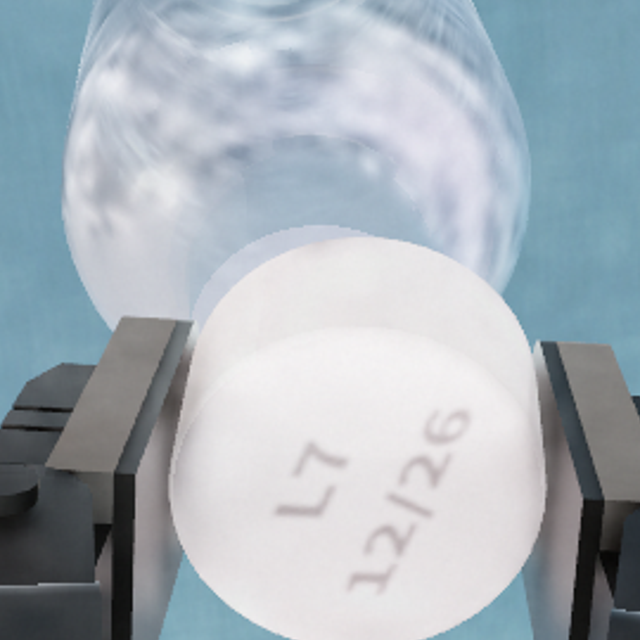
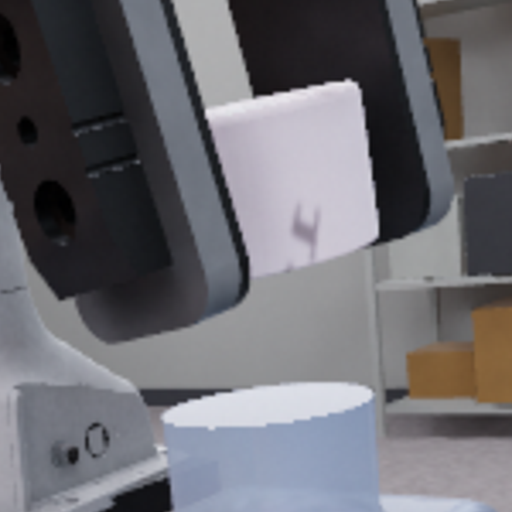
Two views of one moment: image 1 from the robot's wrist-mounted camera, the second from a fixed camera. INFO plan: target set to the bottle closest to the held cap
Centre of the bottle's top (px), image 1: [316, 341]
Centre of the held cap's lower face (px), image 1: [363, 393]
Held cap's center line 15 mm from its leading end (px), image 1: [359, 483]
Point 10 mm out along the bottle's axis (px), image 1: [323, 390]
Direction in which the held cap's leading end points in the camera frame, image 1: [-0.02, -0.39, 0.92]
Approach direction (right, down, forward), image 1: [-0.13, -0.40, 0.91]
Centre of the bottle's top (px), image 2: [267, 404]
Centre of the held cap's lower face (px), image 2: [247, 259]
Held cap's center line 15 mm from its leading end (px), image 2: [224, 130]
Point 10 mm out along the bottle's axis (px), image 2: [259, 321]
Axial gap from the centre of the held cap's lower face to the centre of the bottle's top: 17 mm
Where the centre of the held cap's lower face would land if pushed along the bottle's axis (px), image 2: [261, 397]
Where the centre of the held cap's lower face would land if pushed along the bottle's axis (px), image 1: [347, 308]
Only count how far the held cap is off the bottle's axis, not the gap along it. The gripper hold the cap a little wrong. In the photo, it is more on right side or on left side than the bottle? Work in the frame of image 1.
Right side
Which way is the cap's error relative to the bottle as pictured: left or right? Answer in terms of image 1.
Right
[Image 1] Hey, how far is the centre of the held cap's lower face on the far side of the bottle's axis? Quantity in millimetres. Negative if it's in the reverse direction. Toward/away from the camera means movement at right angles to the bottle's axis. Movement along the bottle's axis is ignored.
-3
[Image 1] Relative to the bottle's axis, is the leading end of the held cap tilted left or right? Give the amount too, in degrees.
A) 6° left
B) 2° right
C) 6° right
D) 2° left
C
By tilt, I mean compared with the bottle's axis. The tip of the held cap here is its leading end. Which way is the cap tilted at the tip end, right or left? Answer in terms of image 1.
Right
